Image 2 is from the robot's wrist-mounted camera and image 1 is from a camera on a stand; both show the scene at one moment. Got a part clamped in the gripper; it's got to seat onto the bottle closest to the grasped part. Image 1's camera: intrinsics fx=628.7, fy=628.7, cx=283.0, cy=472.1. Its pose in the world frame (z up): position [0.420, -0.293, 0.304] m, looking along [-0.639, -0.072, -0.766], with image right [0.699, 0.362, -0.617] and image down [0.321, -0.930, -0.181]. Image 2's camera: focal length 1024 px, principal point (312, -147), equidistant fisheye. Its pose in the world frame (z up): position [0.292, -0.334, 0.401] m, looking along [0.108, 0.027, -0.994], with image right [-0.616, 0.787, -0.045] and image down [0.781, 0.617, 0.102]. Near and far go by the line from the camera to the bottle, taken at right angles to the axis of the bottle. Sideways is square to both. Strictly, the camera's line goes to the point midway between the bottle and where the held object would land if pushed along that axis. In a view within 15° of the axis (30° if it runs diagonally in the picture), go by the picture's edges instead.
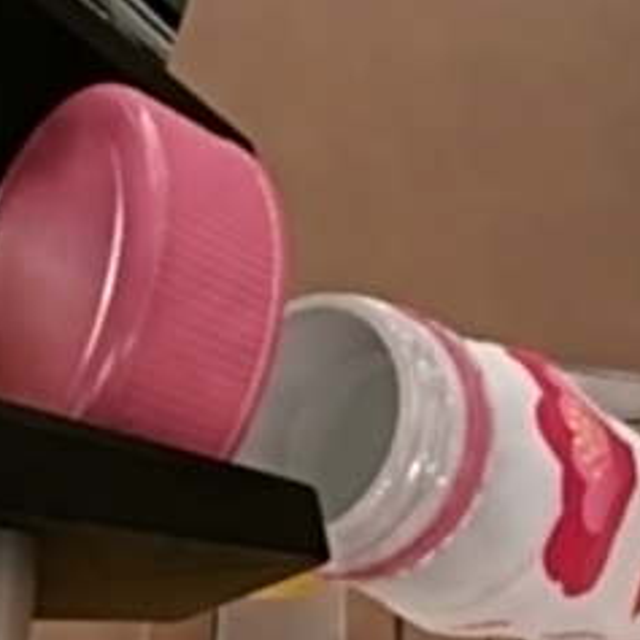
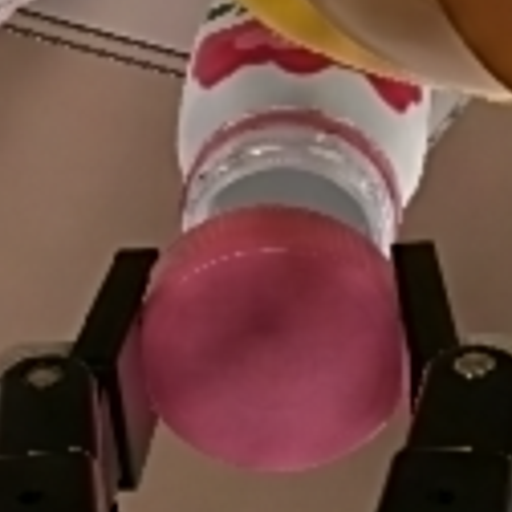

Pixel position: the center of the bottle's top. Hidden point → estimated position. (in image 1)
(294, 418)
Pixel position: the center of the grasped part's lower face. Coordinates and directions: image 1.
(137, 347)
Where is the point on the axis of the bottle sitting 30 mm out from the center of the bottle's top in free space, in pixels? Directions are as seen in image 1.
(102, 339)
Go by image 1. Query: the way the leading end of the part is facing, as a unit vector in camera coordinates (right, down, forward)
[0.69, 0.18, 0.70]
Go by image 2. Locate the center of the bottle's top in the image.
(284, 247)
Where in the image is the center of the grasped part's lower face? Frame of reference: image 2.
(275, 328)
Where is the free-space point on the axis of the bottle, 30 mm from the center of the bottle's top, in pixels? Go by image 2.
(270, 339)
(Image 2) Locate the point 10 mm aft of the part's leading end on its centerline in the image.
(271, 359)
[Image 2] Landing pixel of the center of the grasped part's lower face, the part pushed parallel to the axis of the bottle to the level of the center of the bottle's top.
(287, 249)
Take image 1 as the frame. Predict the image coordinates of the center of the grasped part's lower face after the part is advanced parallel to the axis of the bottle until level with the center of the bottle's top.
(296, 414)
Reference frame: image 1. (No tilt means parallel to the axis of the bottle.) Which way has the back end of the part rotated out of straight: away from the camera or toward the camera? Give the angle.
Away from the camera, 5°
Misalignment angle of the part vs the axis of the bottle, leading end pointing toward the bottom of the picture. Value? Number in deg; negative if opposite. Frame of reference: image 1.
-2
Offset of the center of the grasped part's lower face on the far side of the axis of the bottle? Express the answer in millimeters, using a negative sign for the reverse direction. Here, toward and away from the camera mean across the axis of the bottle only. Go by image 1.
-0.1
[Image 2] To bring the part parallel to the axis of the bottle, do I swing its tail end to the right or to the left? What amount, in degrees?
1 degree left
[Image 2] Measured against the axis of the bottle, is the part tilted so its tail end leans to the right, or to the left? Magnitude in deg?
1 degree right
